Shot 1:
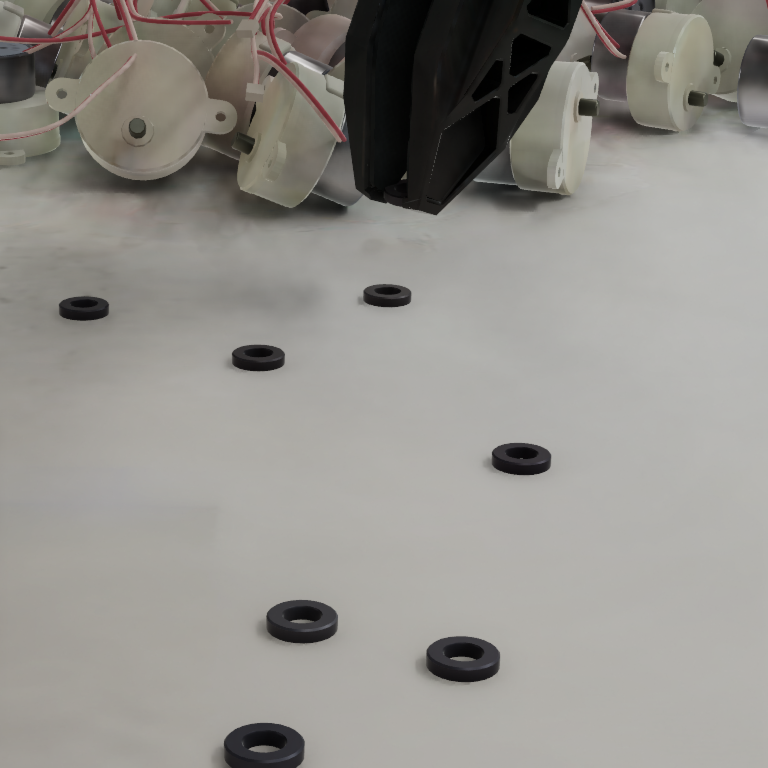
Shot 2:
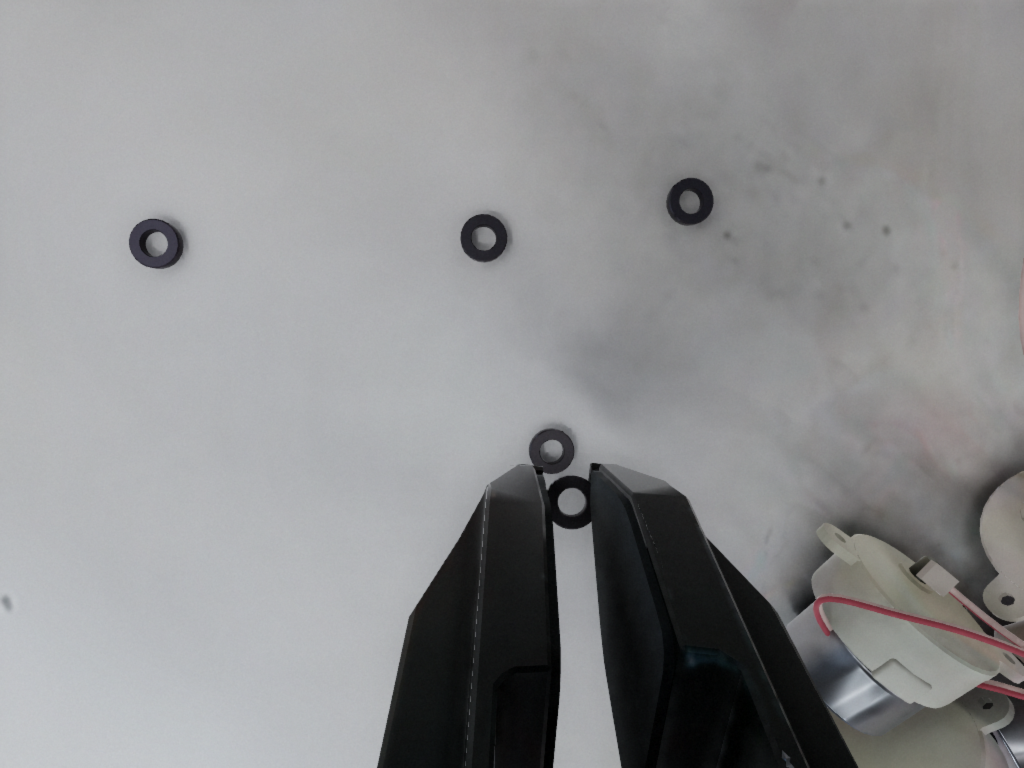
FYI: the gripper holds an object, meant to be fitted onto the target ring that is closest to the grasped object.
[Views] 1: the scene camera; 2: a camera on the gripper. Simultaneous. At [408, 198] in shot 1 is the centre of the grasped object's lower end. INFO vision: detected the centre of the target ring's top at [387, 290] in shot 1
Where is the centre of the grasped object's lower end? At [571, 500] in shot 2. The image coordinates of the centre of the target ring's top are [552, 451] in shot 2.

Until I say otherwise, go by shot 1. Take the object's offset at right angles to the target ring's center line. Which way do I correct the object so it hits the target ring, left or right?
left
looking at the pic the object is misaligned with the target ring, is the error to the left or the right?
to the right
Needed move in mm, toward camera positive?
5 mm
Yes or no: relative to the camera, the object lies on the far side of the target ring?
Yes
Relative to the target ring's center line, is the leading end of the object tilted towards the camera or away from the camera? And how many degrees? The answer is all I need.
away, 8°
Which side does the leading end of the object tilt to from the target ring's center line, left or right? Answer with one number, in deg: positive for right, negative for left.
2
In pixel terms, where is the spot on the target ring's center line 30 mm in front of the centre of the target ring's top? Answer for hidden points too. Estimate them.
[391, 140]
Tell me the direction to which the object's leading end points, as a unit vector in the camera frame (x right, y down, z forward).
[0.01, 0.88, 0.47]
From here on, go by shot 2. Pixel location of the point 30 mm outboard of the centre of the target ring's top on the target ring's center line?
[578, 486]
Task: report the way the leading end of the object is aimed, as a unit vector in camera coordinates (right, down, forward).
[0.01, 0.05, 1.00]
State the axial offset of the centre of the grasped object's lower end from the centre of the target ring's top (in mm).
18 mm
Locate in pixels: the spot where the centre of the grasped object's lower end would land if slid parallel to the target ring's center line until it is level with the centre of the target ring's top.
[556, 478]
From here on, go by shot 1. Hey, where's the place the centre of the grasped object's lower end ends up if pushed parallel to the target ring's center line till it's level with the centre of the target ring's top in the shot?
[405, 284]
